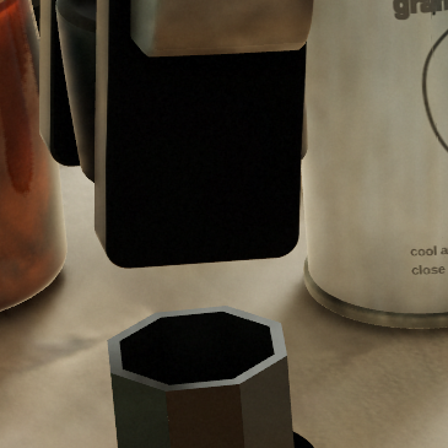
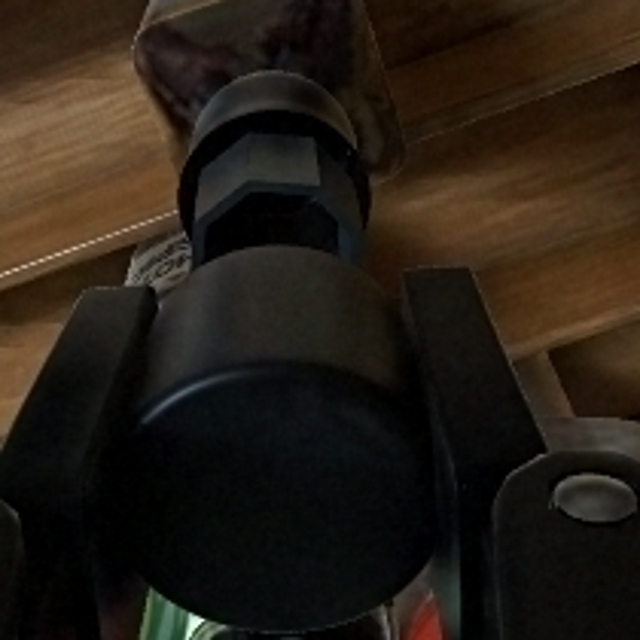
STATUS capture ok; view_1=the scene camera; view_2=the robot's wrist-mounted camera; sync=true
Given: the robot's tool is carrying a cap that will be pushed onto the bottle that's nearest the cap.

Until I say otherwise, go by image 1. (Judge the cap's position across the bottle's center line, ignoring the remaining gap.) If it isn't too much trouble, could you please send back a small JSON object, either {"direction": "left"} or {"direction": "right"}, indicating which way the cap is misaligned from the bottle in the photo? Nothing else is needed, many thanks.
{"direction": "right"}
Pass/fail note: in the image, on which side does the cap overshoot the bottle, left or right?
Right
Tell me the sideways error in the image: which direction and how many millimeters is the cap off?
Right, 1.6 mm
